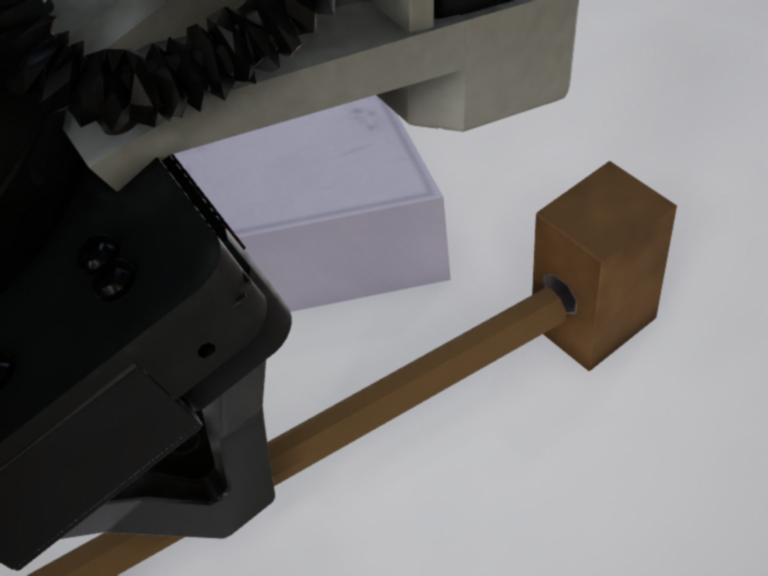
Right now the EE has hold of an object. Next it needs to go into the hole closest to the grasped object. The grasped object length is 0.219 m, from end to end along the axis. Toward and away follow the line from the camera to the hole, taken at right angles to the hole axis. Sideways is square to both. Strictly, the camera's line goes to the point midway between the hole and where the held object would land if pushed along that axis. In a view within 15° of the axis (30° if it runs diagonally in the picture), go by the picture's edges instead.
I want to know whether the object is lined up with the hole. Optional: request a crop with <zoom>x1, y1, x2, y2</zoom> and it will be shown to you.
<zoom>470, 250, 610, 390</zoom>
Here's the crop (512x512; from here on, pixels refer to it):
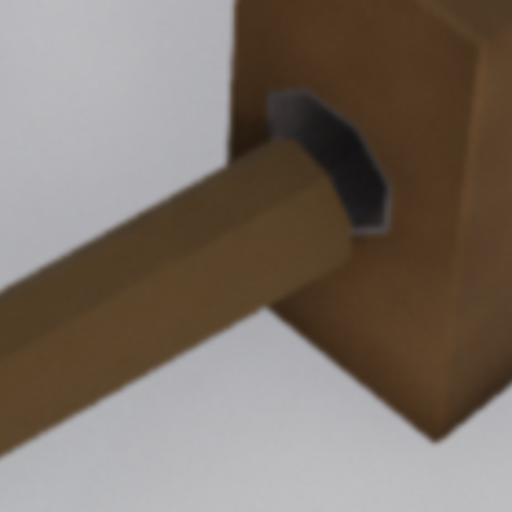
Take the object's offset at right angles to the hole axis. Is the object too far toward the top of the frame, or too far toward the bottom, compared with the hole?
Too far toward the bottom
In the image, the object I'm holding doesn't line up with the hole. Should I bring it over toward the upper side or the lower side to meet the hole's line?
upper
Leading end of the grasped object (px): [311, 199]
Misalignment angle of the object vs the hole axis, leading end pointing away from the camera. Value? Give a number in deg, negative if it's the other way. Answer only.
-6
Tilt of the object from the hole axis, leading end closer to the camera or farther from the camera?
Closer
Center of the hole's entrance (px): [328, 162]
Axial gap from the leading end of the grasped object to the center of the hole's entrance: 2.0 mm
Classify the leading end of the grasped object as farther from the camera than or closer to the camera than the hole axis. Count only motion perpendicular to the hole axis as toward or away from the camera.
Farther
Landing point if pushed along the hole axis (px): [332, 182]
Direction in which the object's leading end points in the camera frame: [0.85, -0.45, 0.26]
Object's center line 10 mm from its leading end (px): [182, 271]
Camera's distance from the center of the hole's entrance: 26.6 cm
